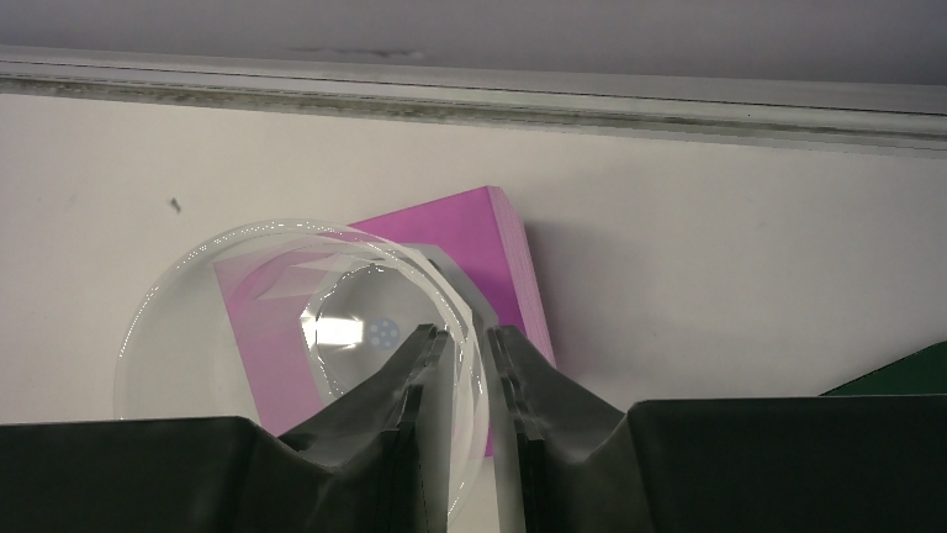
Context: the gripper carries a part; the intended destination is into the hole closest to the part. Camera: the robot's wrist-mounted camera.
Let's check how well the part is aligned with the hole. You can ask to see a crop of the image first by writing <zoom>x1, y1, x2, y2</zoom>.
<zoom>120, 23, 630, 533</zoom>
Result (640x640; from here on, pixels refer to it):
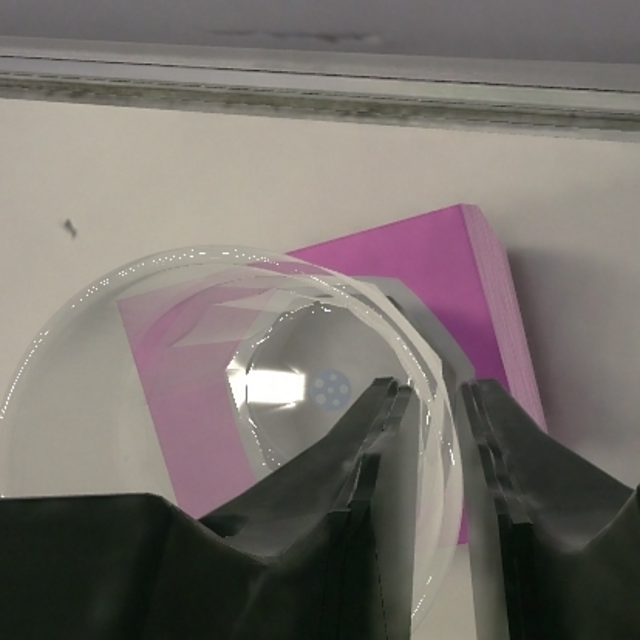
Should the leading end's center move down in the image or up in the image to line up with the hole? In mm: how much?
down, 10.6 mm
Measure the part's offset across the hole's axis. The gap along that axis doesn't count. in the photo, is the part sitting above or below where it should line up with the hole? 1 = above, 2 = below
1
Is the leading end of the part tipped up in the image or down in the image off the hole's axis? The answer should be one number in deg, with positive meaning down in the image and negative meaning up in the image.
2
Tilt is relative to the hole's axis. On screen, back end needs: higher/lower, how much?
Lower, 2°
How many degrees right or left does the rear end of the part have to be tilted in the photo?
6° left.
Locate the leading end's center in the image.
(331, 389)
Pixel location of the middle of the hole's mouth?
(347, 399)
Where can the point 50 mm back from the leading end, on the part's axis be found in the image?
(284, 431)
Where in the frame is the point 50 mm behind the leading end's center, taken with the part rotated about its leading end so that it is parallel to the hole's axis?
(263, 438)
